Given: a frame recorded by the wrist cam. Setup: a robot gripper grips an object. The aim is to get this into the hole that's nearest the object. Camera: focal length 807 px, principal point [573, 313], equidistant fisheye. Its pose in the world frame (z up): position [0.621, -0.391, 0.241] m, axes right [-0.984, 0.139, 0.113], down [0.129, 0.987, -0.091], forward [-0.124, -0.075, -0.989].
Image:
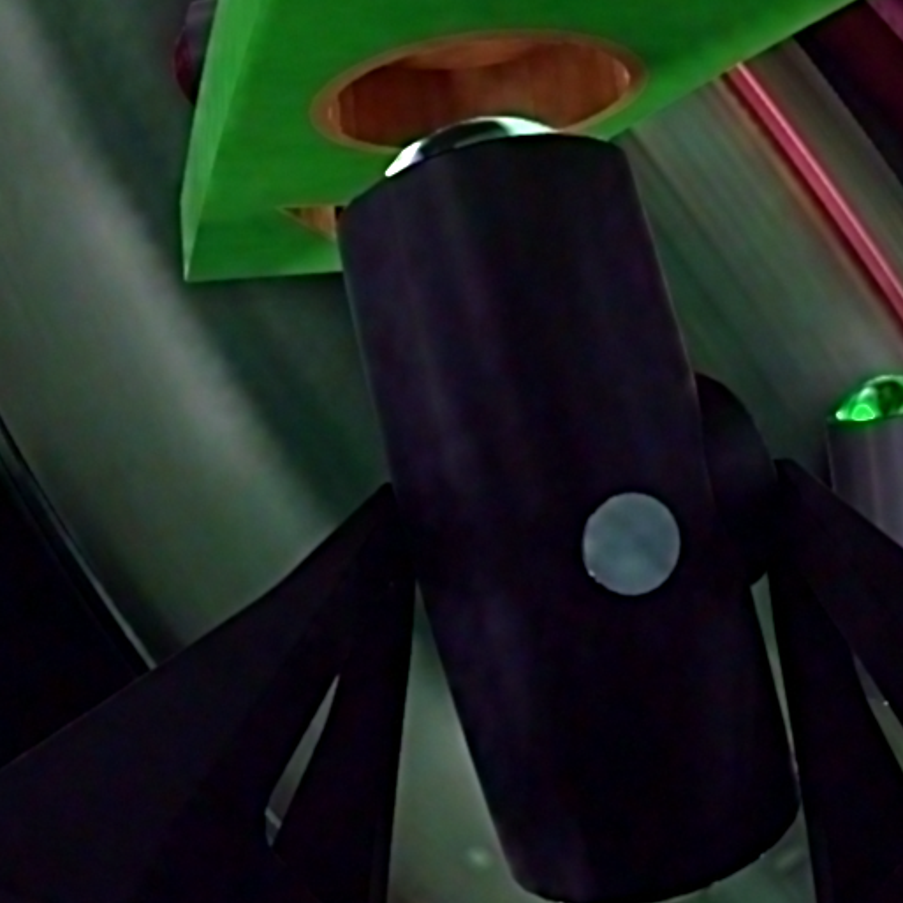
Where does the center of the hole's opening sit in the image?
[479, 102]
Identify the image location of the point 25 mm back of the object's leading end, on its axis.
[506, 292]
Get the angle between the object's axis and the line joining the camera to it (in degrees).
67
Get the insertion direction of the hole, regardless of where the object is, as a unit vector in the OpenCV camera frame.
[-0.14, -0.99, 0.07]
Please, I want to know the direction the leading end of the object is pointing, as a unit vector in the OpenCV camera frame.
[-0.26, -0.95, 0.16]
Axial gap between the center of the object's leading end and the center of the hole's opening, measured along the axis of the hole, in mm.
4.8 mm
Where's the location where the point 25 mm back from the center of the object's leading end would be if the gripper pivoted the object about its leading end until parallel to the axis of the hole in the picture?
[486, 299]
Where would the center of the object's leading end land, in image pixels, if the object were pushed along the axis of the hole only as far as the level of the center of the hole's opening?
[462, 104]
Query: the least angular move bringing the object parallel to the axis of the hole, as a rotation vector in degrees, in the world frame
[-6, 0, -6]
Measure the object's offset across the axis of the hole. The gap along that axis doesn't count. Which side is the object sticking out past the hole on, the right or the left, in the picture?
left
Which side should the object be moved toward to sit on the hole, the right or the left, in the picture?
right
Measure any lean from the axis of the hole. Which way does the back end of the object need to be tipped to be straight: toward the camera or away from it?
The back end needs to be tipped away from the camera.
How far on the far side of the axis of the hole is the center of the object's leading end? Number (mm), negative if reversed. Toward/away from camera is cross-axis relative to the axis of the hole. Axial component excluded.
-0.2
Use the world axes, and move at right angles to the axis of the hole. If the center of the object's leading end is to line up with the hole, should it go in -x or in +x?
-x
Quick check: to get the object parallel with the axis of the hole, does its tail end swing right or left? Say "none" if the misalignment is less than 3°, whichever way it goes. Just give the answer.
Left
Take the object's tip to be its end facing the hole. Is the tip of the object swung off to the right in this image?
No.
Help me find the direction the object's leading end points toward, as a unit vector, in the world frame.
[0.11, -0.99, -0.10]
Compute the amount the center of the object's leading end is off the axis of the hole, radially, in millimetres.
2.6
